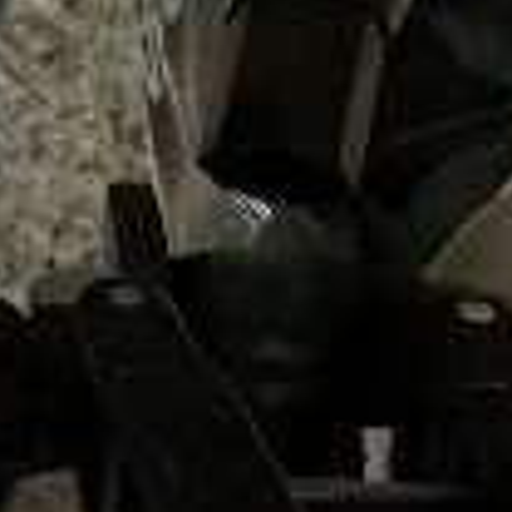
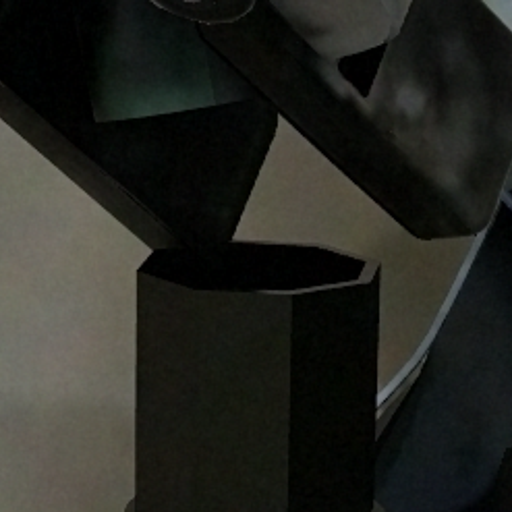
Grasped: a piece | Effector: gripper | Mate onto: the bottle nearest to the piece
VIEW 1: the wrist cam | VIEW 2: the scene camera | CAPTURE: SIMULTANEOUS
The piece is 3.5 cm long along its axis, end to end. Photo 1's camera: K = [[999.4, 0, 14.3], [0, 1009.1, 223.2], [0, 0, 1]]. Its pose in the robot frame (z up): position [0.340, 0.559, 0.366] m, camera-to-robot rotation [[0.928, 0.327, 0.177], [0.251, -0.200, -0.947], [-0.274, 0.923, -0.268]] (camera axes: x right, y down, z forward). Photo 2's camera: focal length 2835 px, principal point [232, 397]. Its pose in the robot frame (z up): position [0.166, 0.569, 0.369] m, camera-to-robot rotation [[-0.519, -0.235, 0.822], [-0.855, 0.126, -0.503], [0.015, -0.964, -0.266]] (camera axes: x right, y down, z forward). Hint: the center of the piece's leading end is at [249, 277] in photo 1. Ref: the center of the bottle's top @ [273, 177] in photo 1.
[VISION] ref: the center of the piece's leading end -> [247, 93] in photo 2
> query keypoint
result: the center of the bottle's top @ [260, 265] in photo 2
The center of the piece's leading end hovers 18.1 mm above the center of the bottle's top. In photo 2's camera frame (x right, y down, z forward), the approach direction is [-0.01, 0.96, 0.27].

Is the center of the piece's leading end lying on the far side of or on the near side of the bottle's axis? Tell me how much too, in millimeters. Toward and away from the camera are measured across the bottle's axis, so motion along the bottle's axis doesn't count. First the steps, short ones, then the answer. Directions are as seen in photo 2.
Photo 2: leading end at [247, 93], bottle at [260, 265]
Photo 1: leading end at [249, 277], bottle at [273, 177]
Let g be the gap along the axis, d the offset away from photo 2's camera, and s the offset to the right in photo 2
s ≈ -1.6 mm
In photo 2 it looks 17.0 mm out along the axis: 0.98 g + 0.22 d = 17.0
In photo 1 it looks -0.3 mm across the axis (right is positive): 0.55 d - 0.84 s = -0.3
Solving: g = 18.0 mm, d = -3.0 mm
Answer: near side, 3.0 mm

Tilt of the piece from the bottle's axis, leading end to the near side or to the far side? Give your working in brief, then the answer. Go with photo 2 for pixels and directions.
If it were straight, the piece would be seen about 81° from end-on
It's seen about 88° from end-on
Its rear end leans 88 - 81 = 7° to the far side, so its leading end points to the near side
Answer: near side
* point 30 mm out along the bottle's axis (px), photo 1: [233, 358]
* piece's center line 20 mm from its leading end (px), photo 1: [252, 410]
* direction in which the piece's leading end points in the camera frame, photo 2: [0.18, 0.97, 0.14]
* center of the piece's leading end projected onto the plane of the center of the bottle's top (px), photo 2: [244, 272]
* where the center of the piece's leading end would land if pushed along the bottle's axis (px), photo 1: [273, 168]

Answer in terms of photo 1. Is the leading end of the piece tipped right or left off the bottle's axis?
left

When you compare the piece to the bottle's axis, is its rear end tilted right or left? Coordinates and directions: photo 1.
right
